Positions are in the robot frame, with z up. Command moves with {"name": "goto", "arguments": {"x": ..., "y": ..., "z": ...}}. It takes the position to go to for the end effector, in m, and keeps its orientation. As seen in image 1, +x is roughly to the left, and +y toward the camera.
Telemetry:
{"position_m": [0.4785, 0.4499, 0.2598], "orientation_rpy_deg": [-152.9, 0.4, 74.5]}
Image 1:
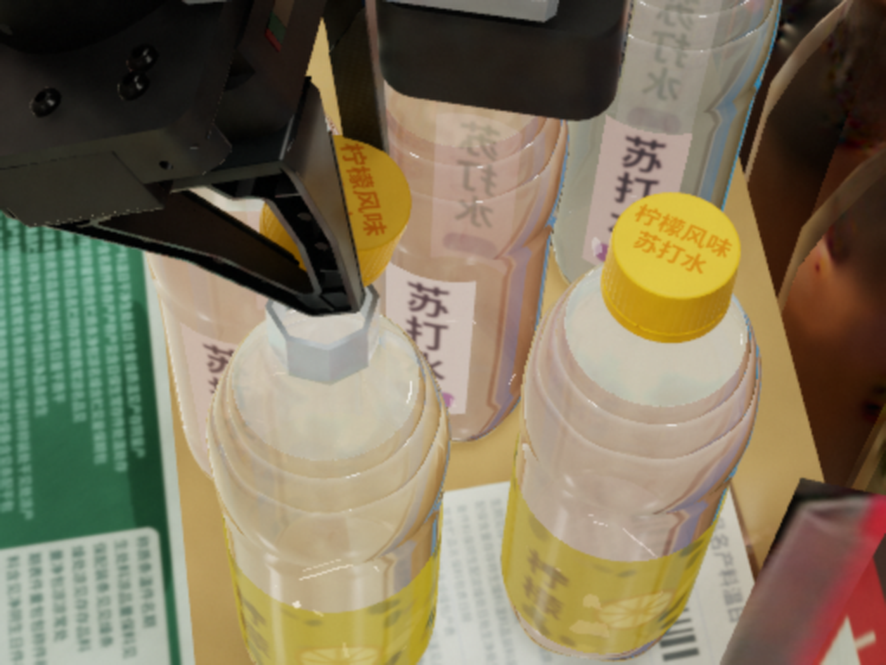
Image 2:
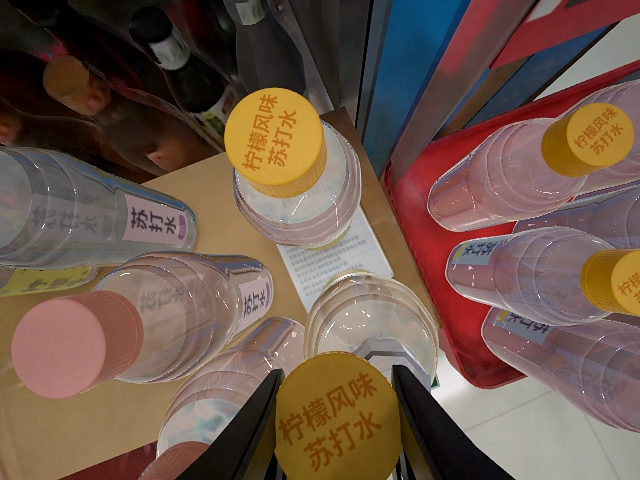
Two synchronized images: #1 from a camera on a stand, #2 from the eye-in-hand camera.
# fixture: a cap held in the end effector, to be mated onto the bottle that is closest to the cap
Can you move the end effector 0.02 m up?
{"name": "goto", "arguments": {"x": 0.4785, "y": 0.4499, "z": 0.2798}}
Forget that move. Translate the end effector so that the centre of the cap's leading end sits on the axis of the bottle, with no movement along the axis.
{"name": "goto", "arguments": {"x": 0.4805, "y": 0.4647, "z": 0.2598}}
